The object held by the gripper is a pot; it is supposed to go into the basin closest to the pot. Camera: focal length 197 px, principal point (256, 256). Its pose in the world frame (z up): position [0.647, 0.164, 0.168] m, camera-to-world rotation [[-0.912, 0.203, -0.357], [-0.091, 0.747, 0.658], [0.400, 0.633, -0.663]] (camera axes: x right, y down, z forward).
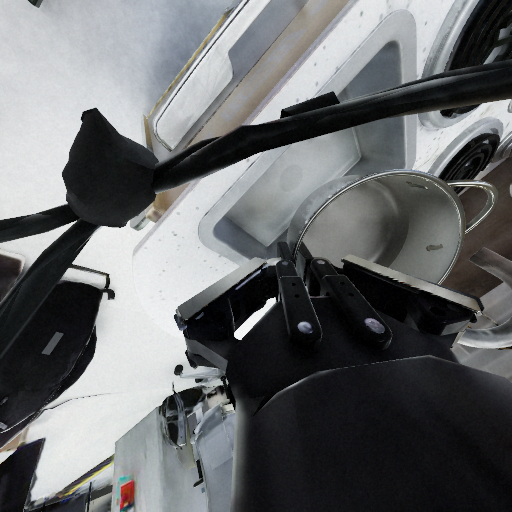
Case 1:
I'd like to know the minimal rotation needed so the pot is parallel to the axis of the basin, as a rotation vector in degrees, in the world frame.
[-16, -22, 0]

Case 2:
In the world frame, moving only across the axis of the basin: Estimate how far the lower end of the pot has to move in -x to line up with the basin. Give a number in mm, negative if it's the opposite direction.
9

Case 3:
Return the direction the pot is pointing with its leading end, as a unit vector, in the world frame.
[-0.36, 0.26, -0.89]

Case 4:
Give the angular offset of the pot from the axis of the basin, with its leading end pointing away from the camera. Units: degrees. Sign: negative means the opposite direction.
27

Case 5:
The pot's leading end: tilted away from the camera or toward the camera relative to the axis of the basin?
Away

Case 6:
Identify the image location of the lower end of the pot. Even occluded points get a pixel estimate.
(340, 235)

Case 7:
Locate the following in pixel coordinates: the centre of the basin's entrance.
(321, 198)

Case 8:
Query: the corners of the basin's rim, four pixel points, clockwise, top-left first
(401, 27), (407, 171), (283, 280), (206, 233)

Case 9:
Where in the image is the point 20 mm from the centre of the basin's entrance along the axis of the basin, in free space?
(332, 206)

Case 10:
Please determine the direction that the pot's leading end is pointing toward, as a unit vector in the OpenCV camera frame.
[-0.05, -0.44, 0.89]

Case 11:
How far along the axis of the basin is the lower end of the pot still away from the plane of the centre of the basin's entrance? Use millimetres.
51 mm

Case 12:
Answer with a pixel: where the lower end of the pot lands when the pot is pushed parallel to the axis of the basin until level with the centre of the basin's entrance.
(311, 211)

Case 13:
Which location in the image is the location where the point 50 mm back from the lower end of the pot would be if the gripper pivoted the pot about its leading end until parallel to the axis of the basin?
(379, 267)
